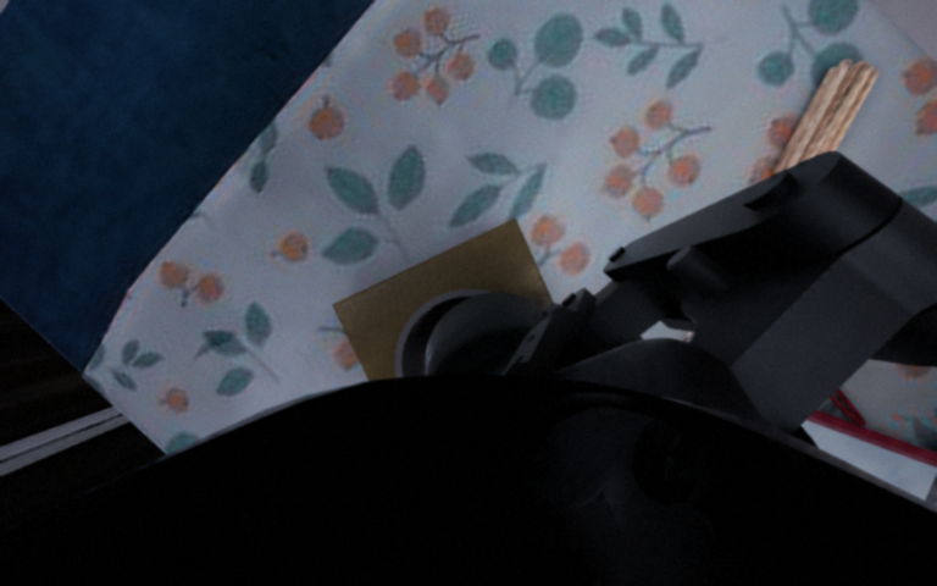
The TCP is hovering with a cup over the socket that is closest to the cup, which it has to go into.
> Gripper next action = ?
Swing the cup's back end 5 degrees left and 4 degrees closer to the camera, pivoting on its leading end. Shift the cup 15 mm left and 4 mm farther from the camera. Then push it straight in.
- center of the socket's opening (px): (470, 365)
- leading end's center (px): (496, 362)
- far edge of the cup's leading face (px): (494, 428)
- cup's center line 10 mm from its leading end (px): (499, 370)
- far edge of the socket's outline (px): (469, 432)
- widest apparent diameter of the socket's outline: 139 px
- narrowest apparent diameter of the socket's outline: 135 px
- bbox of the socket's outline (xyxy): [401, 296, 540, 432]
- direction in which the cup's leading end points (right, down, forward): [-0.02, -0.14, 0.99]
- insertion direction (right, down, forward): [0.06, -0.07, 1.00]
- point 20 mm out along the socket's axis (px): (468, 378)
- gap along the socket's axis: 5 mm
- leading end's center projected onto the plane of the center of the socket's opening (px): (496, 359)
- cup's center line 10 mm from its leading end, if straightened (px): (497, 368)
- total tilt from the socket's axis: 6 degrees
